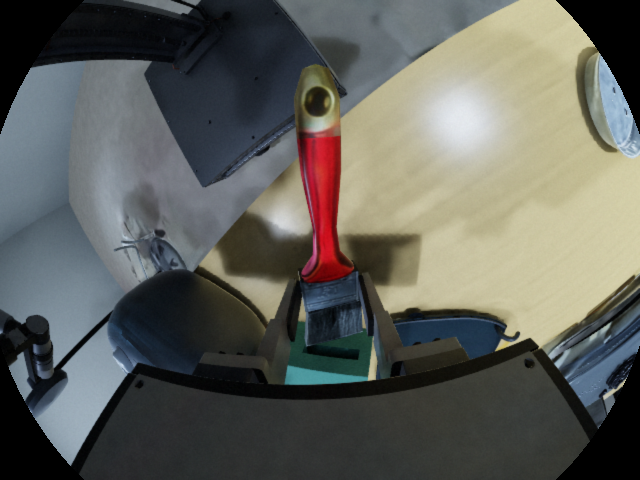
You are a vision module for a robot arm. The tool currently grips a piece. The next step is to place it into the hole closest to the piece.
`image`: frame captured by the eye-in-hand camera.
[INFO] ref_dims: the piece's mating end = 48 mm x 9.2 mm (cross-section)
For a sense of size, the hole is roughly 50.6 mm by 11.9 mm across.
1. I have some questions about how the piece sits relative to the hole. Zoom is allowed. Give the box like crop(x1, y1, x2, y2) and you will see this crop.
crop(140, 80, 440, 380)
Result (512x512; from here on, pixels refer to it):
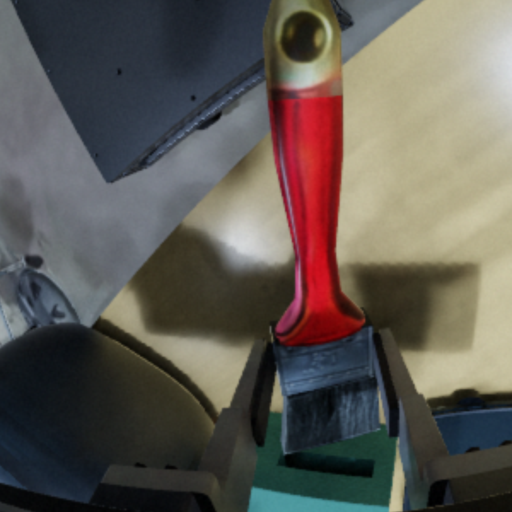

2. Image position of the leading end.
(330, 436)

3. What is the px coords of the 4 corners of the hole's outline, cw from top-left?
(282, 448), (375, 460), (372, 478), (276, 465)

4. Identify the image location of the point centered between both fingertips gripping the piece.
(323, 350)

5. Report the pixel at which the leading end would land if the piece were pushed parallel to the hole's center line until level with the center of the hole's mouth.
(332, 463)

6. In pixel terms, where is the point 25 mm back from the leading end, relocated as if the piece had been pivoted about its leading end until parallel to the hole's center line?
(327, 400)

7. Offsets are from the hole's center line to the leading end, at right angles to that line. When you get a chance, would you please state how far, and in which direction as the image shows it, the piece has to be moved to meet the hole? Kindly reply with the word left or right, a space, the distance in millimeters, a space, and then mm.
left 3.6 mm

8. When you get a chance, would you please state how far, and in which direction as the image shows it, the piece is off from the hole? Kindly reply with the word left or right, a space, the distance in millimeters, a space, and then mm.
right 3.6 mm

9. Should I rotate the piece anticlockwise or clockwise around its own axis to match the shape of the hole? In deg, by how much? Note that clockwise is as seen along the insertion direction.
27 deg clockwise

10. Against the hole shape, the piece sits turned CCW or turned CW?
CCW

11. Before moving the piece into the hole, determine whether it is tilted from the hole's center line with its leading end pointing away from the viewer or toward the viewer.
away

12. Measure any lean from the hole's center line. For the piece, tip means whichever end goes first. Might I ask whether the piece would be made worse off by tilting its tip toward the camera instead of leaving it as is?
No
